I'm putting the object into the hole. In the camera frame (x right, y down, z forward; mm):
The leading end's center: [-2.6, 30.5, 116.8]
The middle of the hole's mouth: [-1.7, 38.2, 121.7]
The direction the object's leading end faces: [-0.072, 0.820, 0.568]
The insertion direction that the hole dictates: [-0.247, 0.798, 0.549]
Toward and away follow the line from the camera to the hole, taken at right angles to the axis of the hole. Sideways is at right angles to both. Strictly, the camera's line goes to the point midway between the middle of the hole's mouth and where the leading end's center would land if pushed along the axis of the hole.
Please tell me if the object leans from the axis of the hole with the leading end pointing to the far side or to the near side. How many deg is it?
3° to the far side
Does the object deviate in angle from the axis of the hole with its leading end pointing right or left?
Right
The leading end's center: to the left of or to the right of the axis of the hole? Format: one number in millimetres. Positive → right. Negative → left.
-3.1
